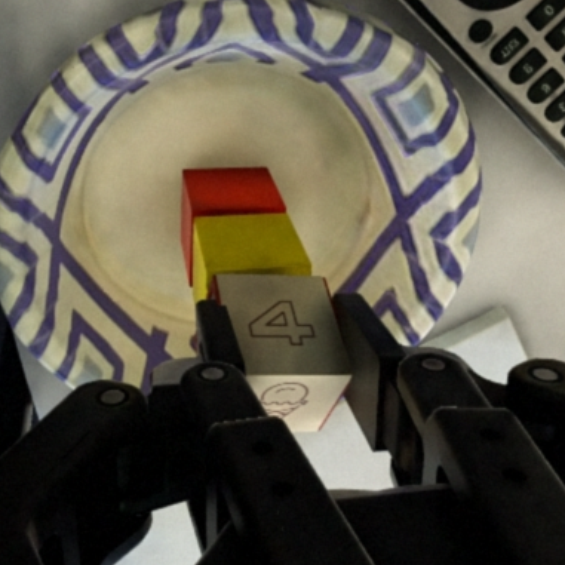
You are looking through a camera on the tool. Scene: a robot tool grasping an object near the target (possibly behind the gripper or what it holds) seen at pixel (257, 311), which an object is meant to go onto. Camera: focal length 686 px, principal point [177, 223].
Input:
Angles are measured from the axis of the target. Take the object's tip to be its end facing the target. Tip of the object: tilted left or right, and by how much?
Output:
Right by 4°
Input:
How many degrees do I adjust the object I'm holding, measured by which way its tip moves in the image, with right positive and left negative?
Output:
-4°
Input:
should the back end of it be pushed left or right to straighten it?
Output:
right
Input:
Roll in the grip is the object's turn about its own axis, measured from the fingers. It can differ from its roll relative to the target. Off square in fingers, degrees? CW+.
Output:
+8°
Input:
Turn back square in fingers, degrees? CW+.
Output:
-8°
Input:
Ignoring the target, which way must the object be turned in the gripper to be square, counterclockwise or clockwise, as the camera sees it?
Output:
It must be turned counterclockwise in the gripper.
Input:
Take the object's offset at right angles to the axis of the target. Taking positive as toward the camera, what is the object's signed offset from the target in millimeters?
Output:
+6 mm
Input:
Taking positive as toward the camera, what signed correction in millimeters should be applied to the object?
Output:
-6 mm
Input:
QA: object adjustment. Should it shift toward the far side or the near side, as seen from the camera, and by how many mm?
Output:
Far side, 6 mm
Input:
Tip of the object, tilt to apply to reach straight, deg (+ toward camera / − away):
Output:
-15°
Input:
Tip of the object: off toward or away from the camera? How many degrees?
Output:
Toward, 15°
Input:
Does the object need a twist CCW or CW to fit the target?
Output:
It needs an 8° twist CCW.
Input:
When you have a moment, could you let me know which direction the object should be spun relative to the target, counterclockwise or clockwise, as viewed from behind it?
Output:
Counterclockwise
